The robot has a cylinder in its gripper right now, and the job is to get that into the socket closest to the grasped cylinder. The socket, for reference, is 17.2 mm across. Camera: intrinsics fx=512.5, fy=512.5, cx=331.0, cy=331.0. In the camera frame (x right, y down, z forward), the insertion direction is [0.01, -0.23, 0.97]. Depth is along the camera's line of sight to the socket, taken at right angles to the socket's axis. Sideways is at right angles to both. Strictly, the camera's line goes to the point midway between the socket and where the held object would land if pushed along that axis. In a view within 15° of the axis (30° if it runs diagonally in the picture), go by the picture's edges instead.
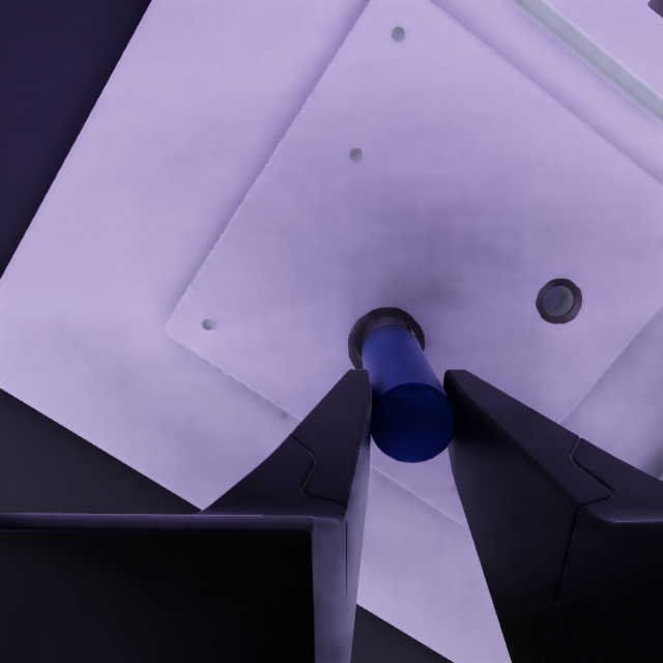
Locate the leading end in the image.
(390, 352)
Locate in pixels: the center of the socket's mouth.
(386, 346)
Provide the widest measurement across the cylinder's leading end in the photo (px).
58
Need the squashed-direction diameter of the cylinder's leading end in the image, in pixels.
55
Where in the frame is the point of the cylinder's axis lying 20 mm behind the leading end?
(397, 374)
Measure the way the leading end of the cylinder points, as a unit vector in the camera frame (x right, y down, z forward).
[0.03, -0.23, 0.97]
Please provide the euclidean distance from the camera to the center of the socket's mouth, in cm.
14.6 cm
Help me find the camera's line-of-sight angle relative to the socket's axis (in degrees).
16
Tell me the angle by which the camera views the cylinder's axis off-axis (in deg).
16
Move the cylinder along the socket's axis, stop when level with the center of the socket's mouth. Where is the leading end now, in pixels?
(390, 350)
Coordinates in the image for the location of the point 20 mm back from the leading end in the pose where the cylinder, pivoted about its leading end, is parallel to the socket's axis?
(398, 374)
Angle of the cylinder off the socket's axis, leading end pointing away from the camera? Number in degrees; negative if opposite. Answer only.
0
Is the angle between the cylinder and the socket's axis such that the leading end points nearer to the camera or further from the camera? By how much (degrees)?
0°
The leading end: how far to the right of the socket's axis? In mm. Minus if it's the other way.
1
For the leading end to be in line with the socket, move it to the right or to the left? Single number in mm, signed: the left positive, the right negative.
1
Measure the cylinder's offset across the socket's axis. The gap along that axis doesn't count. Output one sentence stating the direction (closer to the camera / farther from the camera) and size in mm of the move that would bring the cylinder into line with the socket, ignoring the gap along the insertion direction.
Move it 2 mm closer to the camera.
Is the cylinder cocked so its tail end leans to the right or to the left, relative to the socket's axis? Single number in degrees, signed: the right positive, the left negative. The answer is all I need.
-1
